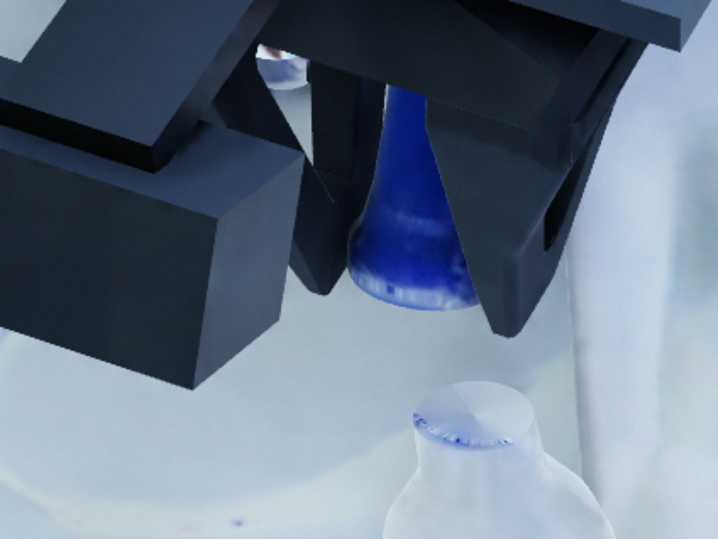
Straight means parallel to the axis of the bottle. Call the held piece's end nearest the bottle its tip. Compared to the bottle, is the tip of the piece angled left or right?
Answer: Left.
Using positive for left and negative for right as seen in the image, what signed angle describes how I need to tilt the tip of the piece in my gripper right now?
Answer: -7°
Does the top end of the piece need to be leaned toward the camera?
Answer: Yes
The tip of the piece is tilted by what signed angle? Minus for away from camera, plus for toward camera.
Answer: +7°
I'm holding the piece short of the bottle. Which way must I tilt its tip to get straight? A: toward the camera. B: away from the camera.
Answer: B
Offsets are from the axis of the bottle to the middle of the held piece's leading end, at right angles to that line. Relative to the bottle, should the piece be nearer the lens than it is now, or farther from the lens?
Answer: Nearer
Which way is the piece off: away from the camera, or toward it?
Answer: away
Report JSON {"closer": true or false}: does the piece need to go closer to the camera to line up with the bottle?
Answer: {"closer": true}
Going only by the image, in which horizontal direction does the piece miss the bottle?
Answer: Leftward
